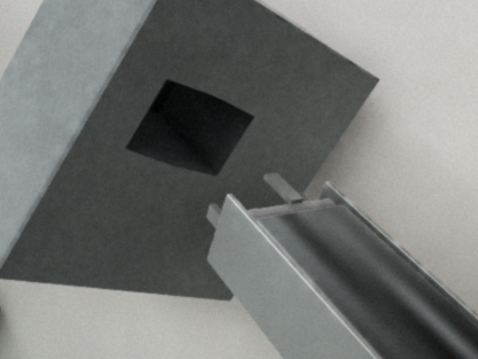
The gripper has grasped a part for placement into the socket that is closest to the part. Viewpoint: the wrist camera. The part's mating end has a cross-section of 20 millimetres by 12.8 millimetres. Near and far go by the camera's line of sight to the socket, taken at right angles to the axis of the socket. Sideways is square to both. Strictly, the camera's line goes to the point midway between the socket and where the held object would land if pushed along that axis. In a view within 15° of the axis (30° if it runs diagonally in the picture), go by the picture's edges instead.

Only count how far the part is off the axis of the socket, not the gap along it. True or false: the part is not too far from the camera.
False
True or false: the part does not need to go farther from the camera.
True
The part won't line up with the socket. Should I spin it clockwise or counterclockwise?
Spin it 21° clockwise.
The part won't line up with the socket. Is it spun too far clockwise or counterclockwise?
It's spun 21° too far counterclockwise.
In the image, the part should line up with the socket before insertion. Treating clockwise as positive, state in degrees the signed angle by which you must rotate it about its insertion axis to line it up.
+21°
